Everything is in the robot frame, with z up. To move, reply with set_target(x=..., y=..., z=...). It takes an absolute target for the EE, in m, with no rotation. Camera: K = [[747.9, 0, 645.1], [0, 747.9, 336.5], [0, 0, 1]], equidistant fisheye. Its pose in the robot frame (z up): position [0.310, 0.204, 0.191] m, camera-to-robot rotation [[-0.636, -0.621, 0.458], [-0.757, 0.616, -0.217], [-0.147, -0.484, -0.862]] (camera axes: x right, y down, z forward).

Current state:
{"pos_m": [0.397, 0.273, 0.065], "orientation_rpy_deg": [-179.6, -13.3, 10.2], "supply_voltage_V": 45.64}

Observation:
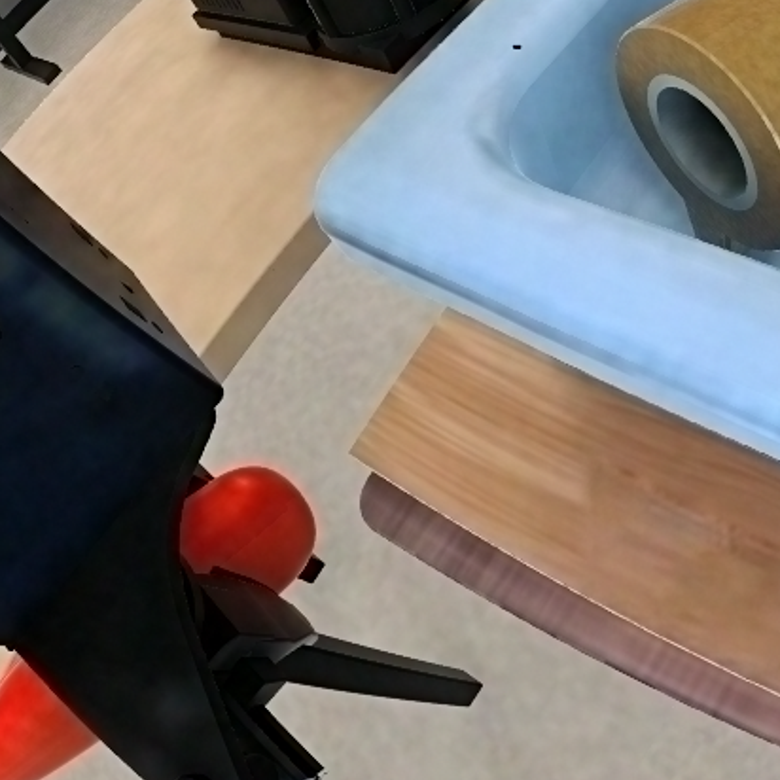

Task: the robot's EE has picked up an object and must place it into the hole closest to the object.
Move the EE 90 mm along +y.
set_target(x=0.397, y=0.363, z=0.065)
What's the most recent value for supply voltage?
45.64 V
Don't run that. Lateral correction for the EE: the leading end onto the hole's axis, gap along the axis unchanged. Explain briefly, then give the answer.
Now at [0.397, 0.273, 0.065]
Move by [-0.002, 0.000, 0.012]
x: 0.397 - 0.002 = 0.395
y: 0.273 + 0.000 = 0.273
z: 0.065 + 0.012 = 0.077
Answer: set_target(x=0.395, y=0.273, z=0.077)
